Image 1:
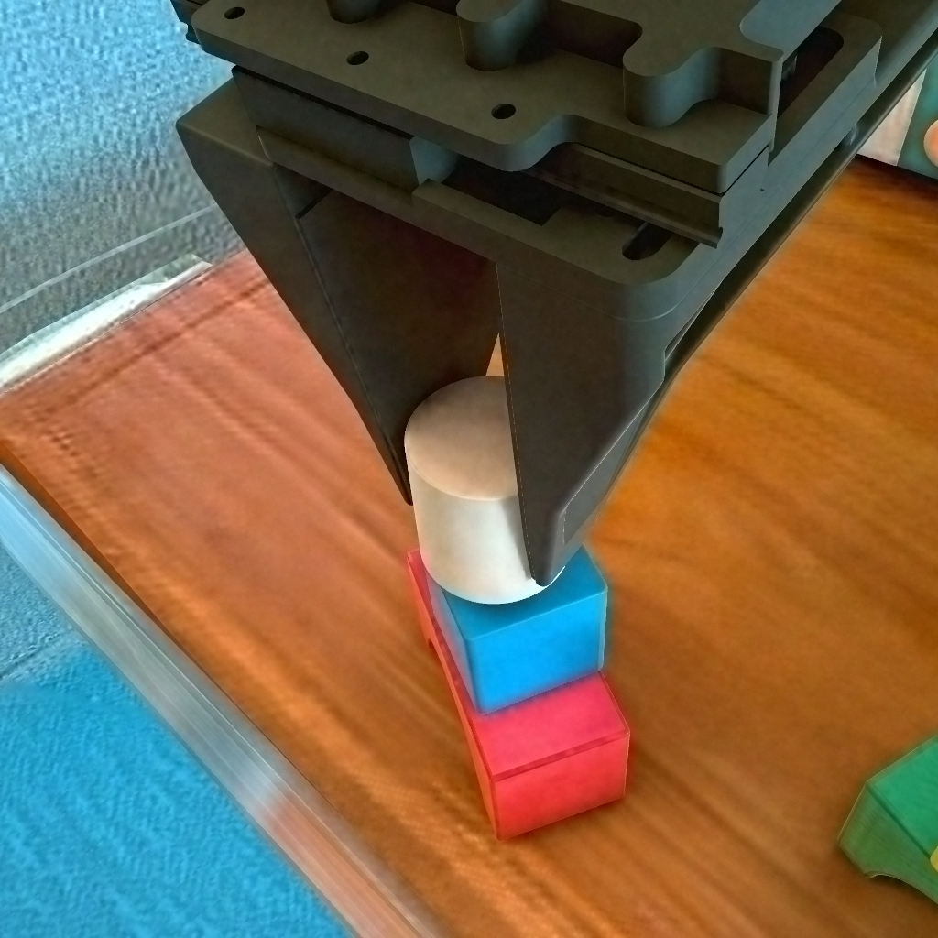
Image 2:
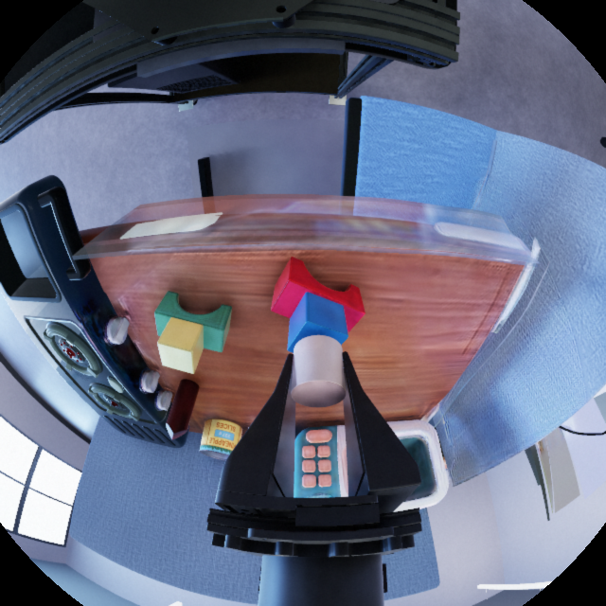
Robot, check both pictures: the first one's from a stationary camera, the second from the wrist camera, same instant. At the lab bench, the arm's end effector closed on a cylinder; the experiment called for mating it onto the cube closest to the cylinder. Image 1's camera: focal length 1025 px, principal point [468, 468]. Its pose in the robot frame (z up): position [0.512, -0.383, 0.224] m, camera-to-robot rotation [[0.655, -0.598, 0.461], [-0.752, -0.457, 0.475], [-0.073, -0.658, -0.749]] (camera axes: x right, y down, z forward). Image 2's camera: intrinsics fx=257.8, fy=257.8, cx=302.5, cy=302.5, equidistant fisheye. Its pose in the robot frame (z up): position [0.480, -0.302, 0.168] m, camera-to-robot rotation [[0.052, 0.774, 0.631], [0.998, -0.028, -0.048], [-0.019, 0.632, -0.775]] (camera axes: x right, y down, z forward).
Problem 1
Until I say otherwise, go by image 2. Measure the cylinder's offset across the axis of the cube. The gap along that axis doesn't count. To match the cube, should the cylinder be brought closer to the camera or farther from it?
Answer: Farther

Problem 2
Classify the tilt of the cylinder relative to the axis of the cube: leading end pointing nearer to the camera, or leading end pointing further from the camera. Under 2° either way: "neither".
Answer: neither

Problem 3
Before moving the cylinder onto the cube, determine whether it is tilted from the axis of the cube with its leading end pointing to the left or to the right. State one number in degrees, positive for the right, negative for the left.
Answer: 1

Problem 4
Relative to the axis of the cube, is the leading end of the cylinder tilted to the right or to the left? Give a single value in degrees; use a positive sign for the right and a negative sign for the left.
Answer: 1
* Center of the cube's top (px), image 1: [509, 558]
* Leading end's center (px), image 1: [495, 541]
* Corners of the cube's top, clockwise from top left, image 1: [414, 529], [549, 484], [610, 589], [464, 643]
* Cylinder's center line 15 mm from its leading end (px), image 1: [492, 490]
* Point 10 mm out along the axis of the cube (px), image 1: [507, 527]
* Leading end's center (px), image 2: [318, 351]
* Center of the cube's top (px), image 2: [317, 343]
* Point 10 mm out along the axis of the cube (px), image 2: [317, 356]
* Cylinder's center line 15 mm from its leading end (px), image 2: [318, 372]
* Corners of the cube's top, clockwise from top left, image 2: [306, 320], [349, 335], [326, 363], [286, 351]
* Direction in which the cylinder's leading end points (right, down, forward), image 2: [0.03, -0.64, 0.77]
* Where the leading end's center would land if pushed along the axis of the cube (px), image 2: [317, 340]
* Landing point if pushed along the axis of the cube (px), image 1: [497, 568]
